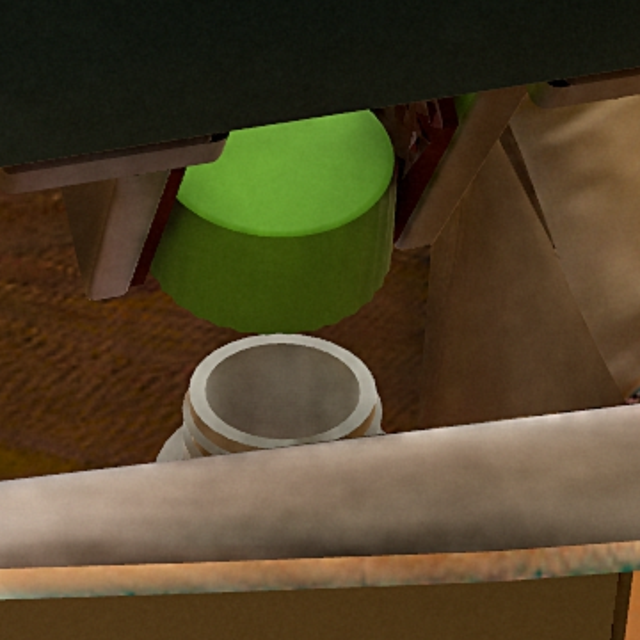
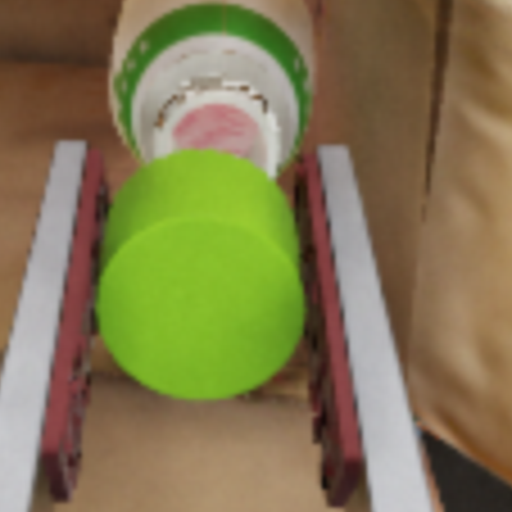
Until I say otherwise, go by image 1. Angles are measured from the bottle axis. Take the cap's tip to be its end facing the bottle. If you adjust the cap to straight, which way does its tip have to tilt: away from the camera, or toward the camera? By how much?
Toward the camera, 7.7 degrees

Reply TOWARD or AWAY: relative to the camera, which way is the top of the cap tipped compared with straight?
TOWARD

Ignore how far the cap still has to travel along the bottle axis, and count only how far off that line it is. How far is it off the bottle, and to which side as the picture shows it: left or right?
2.2 mm to the left

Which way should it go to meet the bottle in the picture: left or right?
Right

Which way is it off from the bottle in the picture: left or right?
Left

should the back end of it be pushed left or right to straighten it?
left

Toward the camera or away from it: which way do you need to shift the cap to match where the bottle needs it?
Away
